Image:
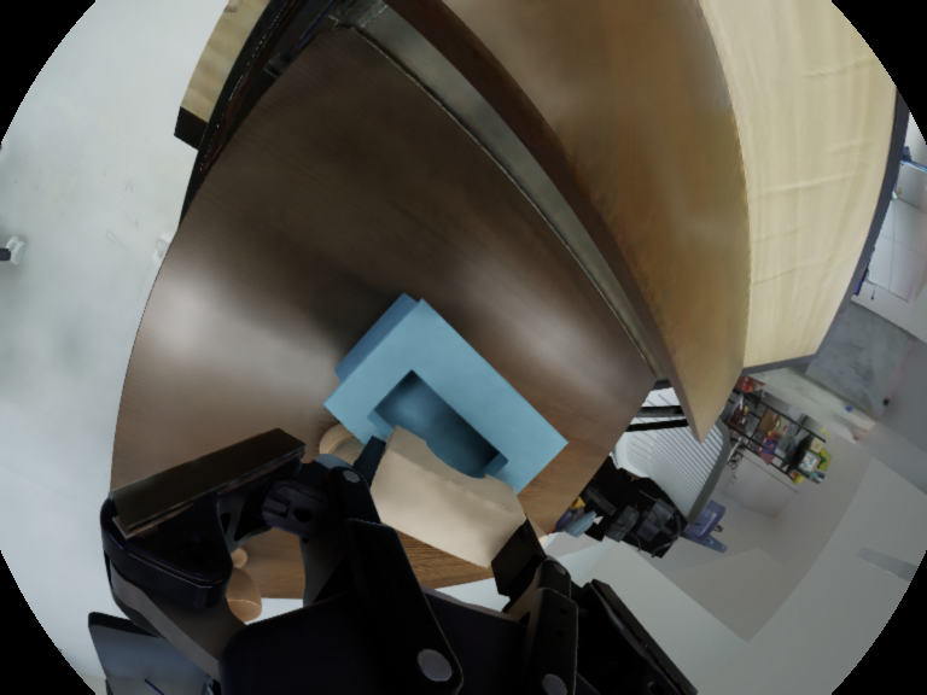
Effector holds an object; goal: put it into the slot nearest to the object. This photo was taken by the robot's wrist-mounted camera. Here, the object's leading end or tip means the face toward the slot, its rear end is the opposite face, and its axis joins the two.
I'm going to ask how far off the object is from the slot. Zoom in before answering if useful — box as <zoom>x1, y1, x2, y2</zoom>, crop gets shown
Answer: <zoom>270, 310, 590, 630</zoom>
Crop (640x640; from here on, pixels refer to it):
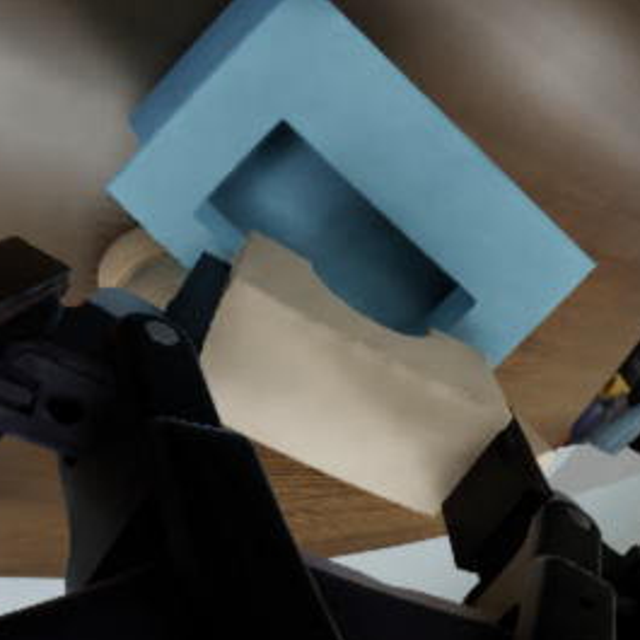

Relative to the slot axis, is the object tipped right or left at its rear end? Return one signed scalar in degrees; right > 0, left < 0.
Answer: 0

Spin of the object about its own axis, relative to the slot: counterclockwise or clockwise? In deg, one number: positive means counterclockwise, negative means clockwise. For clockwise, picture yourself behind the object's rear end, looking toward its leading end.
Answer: 13

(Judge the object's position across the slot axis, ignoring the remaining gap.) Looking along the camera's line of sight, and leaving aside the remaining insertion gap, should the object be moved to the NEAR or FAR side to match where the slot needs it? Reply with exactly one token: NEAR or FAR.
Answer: NEAR

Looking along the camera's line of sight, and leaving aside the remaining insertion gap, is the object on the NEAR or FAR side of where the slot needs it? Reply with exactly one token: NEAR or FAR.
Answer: FAR

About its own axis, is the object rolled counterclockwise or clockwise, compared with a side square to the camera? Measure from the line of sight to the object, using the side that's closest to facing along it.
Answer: clockwise

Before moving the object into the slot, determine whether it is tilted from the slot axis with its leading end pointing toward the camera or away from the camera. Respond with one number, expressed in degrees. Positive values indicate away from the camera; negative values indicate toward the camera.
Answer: -4
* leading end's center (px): (338, 345)
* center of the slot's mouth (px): (336, 261)
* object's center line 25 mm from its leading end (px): (340, 401)
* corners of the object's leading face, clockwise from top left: (251, 226), (485, 352), (417, 443), (190, 329)
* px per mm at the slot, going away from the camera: 4.3
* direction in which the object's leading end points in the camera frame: [-0.07, -0.07, 0.99]
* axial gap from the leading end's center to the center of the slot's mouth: 3 mm
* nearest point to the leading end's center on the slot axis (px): (336, 265)
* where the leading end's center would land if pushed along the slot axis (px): (338, 339)
